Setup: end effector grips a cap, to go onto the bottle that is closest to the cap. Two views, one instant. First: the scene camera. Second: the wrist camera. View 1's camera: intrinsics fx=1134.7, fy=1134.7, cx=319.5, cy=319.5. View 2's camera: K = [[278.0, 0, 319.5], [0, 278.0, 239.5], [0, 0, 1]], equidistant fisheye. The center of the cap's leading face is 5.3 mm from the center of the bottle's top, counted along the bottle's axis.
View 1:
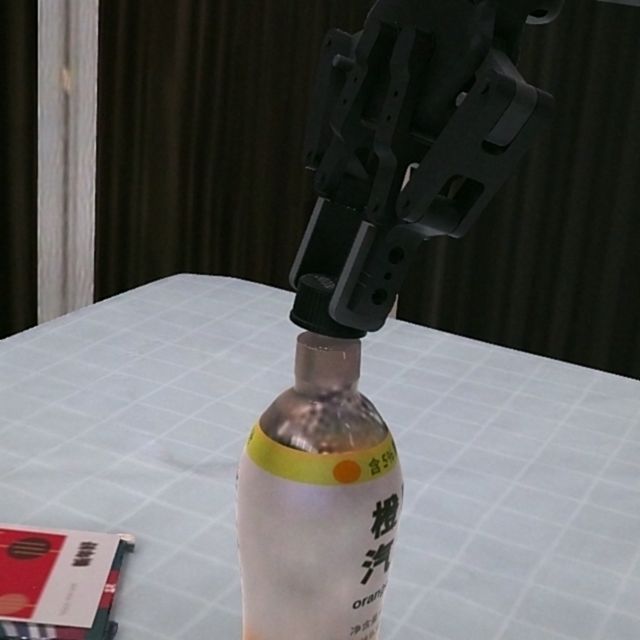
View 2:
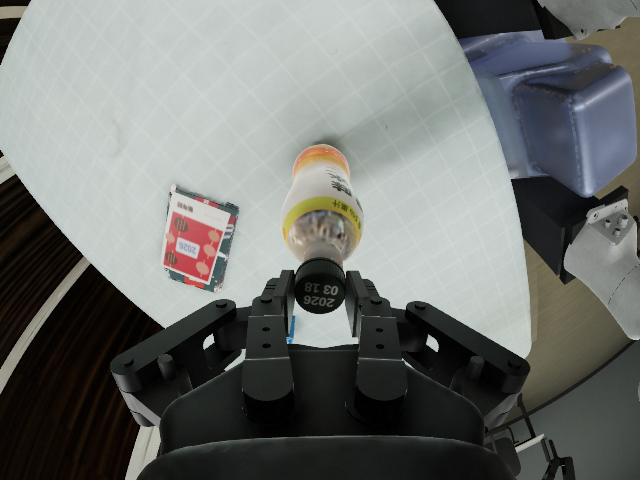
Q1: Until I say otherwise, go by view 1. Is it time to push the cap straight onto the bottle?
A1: Not yet. Tilt the cap's rear end 8.1° to the left and 4.6° nearer to the camera, pivoting on its leading end. Move the cap 0.9 mm to the right and 1.7 mm nearer to the camera. Then guide it straight on.
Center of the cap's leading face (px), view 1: (327, 325)
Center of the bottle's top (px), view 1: (329, 340)
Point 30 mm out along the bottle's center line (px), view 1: (334, 265)
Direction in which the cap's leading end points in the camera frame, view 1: [-0.21, 0.94, 0.26]
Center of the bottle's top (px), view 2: (323, 273)
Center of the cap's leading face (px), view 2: (320, 279)
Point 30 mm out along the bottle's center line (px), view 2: (324, 309)
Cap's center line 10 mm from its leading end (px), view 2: (320, 288)
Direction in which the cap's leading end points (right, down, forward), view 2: [0.00, -0.41, 0.91]
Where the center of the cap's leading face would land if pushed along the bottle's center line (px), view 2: (319, 273)
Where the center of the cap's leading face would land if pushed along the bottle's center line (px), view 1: (326, 338)
